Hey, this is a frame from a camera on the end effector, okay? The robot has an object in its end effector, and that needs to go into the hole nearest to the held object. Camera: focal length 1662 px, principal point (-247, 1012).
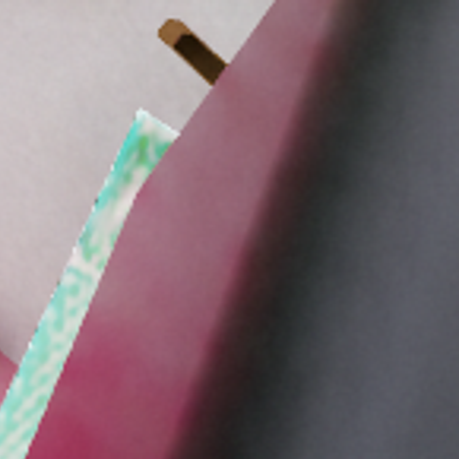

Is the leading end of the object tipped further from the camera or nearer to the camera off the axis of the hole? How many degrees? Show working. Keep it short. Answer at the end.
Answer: Leading end at (200, 151)
10 mm back along its center line: (159, 235)
If it were straight, that would be at (153, 218)
The difference has a component of 10.9 px further from the camera
At about 7.37 px/mm, that's 10.9 / 7.37 = 1.5 mm
Its back end leans asin(1.5 / 10) = 9° that way, so its leading end points nearer to the camera
Final answer: Nearer, 9 degrees
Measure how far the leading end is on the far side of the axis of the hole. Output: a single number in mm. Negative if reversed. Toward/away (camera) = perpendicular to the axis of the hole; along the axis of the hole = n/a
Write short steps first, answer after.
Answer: Leading end at (200, 151), hole at (241, 95)
Gap along the axis ≈ 8.7 mm
Pushed straight in, it lands at (241, 95)
Its miss has a component of 0.1 px further from the camera
Scale that way ≈ 8.09 px/mm
Offset = 0.1 / 8.09 = 0.0 mm
Final answer: 0.0
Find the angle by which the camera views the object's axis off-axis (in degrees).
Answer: 55 degrees
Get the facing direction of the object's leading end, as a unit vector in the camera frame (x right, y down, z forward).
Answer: [0.44, -0.89, 0.08]
